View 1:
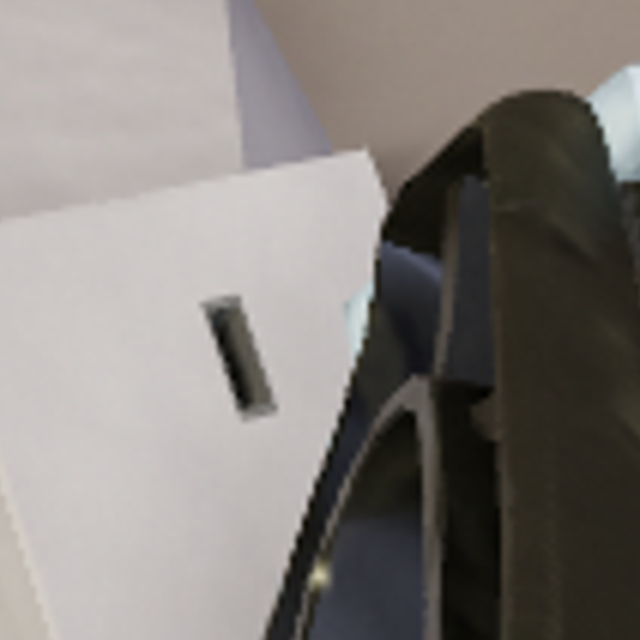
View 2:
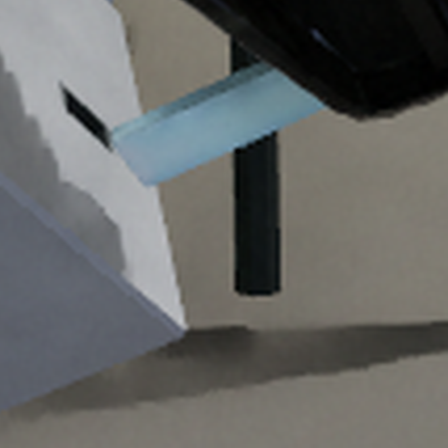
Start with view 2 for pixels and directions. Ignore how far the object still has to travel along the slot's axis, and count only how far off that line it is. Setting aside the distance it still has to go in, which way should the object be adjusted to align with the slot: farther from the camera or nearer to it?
Farther
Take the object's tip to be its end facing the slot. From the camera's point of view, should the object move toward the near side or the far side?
Toward the far side.
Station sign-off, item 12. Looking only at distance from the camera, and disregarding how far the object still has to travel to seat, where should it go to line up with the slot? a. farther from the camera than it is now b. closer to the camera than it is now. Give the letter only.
a
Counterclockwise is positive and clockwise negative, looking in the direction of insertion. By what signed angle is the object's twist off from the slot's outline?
-11°
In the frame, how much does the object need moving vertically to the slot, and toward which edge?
3.3 mm, toward the top edge
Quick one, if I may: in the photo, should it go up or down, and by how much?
Up, 3.3 mm
